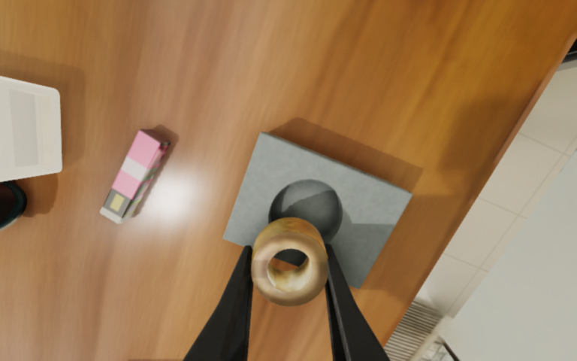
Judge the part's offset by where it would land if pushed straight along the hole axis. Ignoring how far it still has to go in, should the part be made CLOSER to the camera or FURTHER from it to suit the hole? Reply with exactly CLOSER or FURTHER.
CLOSER
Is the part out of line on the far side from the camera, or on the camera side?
On the far side from the camera, 19.6 mm.
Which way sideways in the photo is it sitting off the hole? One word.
left
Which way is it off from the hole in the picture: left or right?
Left
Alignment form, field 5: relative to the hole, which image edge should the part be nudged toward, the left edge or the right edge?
Right edge
